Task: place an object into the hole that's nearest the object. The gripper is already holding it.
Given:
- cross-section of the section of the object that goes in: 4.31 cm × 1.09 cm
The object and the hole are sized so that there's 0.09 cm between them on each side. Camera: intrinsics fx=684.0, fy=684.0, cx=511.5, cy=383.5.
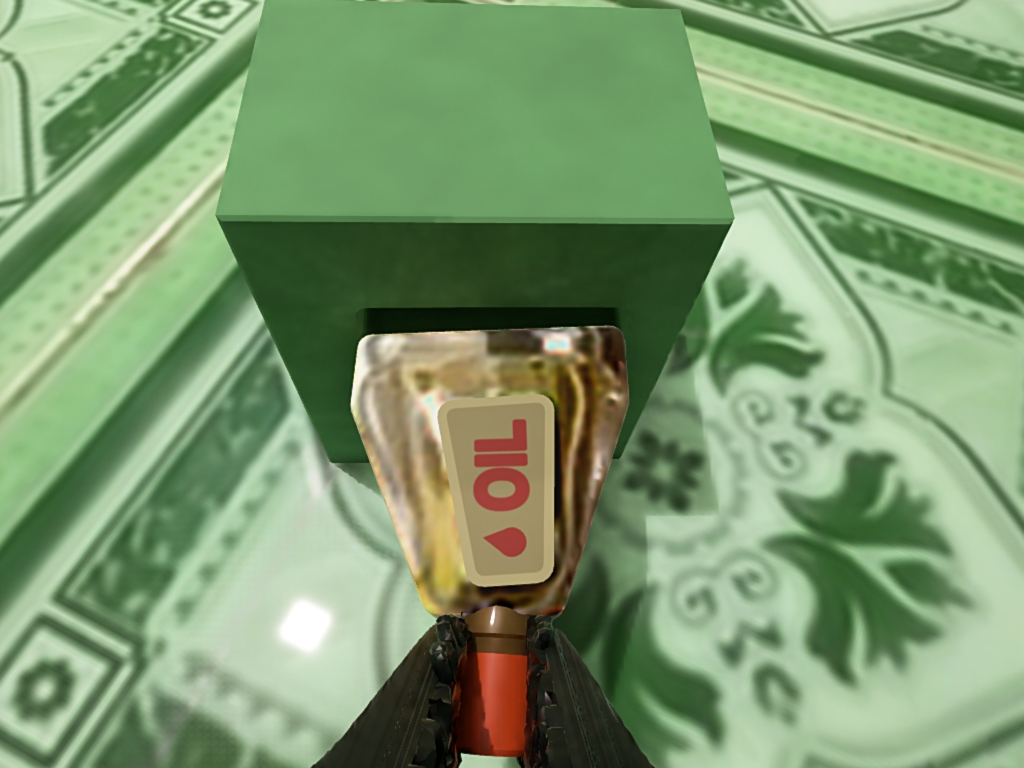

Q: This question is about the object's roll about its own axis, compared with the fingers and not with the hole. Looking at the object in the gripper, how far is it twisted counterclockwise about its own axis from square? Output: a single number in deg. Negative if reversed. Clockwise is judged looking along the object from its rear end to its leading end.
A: 2
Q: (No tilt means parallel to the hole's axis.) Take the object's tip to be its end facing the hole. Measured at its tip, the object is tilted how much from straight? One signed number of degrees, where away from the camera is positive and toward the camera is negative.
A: -5°
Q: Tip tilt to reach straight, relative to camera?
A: 5° away from the camera.
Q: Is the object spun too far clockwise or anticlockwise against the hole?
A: anticlockwise
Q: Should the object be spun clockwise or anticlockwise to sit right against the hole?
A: clockwise
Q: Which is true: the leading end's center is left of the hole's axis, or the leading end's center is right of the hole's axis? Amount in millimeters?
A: left, 0.5 mm
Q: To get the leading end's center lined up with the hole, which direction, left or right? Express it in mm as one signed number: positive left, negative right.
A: -0.5
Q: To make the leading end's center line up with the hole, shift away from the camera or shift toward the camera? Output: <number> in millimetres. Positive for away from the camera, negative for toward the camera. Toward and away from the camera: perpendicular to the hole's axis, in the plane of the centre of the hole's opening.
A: 0.6
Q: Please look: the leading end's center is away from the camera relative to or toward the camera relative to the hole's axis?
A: toward
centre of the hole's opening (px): (494,329)
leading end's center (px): (491,340)
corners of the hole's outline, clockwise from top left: (352,307), (634,307), (619,348), (363,350)
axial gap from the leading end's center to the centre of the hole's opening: 2.7 mm
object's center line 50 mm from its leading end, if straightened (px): (500,666)
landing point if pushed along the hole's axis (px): (491,327)
